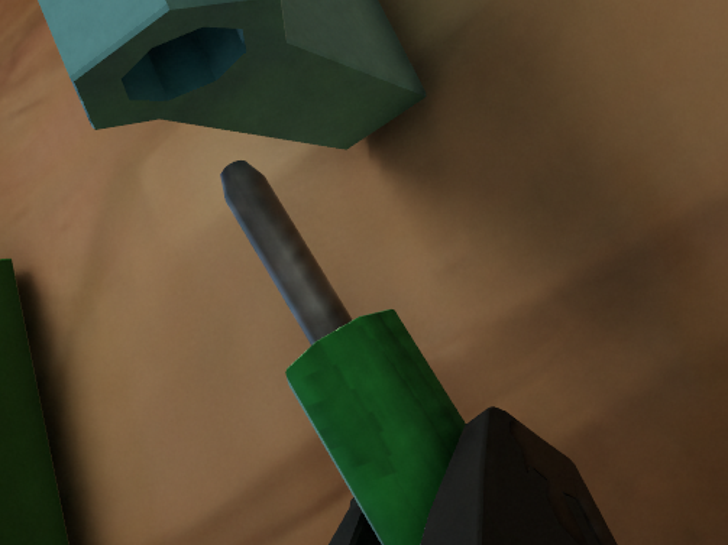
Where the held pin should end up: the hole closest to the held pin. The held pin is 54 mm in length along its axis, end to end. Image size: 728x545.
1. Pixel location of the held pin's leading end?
(231, 167)
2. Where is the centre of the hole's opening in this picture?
(185, 65)
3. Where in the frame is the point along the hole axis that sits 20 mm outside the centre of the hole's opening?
(258, 227)
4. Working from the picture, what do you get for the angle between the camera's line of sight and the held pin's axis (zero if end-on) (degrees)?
68.8
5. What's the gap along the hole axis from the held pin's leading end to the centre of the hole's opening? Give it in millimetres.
9 mm
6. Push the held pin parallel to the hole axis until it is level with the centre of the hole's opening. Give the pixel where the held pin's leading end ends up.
(201, 98)
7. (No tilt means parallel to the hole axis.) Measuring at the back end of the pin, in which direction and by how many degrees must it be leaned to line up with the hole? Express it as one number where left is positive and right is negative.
+6.4°
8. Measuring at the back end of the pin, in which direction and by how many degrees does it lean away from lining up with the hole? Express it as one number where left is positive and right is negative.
-6.4°
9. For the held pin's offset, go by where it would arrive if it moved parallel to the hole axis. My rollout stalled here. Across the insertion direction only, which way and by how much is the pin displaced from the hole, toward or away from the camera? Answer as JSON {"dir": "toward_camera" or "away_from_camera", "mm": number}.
{"dir": "away_from_camera", "mm": 10}
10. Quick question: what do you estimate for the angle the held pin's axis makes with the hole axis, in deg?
6.5
